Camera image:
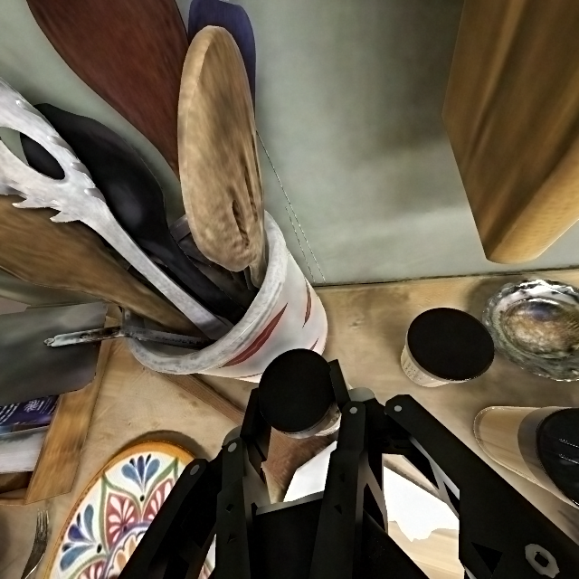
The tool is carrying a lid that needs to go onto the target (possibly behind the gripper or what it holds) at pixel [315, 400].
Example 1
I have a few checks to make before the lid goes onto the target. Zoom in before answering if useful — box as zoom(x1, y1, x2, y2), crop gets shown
zoom(220, 340, 360, 480)
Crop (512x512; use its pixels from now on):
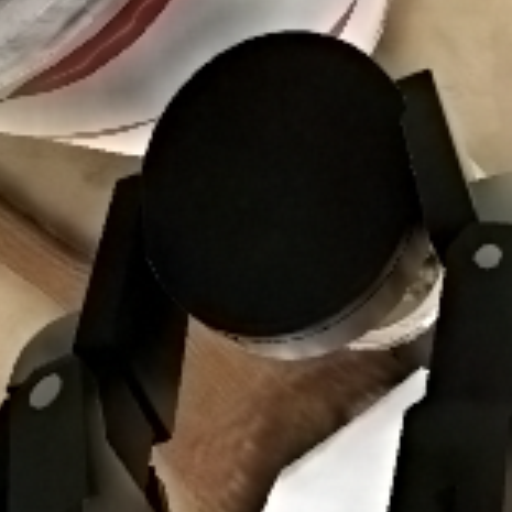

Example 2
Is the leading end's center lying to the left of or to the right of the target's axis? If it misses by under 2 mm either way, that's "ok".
ok

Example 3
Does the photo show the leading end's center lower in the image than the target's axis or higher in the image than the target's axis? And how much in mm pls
4.3 mm higher

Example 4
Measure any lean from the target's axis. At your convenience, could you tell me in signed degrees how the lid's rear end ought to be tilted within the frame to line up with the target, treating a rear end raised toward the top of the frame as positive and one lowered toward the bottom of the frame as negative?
-17°

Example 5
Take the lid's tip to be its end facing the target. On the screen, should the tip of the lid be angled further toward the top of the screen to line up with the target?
Yes
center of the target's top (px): [348, 219]
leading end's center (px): [295, 192]
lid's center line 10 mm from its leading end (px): [276, 171]
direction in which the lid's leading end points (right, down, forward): [0.37, 0.66, 0.66]
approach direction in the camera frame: [0.35, 0.41, 0.84]

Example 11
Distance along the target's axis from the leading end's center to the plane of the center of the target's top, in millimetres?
Can't tell exactly when looking along the axis: probably 32 to 52 mm. A side view would settle it.
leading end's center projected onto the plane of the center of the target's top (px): [345, 197]
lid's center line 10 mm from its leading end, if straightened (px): [277, 190]
